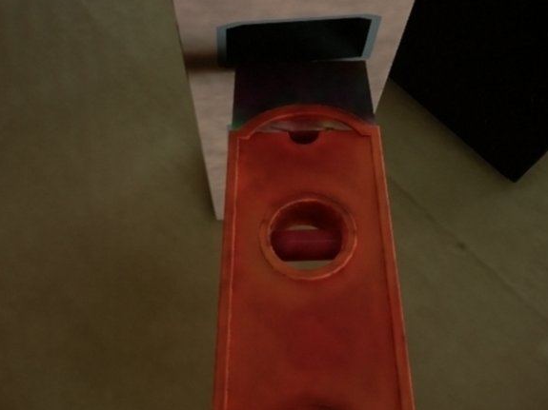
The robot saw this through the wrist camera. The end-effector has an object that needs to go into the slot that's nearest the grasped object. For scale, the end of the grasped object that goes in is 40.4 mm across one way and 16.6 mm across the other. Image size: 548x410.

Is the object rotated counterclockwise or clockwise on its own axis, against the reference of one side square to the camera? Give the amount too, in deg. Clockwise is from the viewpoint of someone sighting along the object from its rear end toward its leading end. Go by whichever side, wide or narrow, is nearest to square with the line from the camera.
Clockwise, 3°
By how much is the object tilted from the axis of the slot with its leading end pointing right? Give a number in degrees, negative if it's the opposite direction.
5
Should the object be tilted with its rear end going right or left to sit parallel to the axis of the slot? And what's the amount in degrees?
Right, 5°
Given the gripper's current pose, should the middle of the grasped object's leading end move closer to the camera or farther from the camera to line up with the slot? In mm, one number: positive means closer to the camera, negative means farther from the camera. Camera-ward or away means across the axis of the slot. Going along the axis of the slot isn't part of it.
6.4
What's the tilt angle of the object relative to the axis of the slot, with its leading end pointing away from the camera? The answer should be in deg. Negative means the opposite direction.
10
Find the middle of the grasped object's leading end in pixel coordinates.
(299, 67)
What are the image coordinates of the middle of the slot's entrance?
(296, 42)
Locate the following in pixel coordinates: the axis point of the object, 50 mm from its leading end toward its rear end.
(304, 206)
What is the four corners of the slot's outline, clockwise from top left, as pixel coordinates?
(223, 25), (373, 16), (362, 57), (227, 66)
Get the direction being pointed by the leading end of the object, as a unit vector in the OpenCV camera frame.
[-0.01, -0.84, 0.55]
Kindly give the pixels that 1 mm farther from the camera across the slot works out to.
2.0
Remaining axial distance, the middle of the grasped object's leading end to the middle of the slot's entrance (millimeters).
4.8 mm
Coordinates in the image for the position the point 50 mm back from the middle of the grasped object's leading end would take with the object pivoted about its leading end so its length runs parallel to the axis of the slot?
(321, 217)
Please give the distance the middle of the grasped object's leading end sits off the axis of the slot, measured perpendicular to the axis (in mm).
6.4 mm
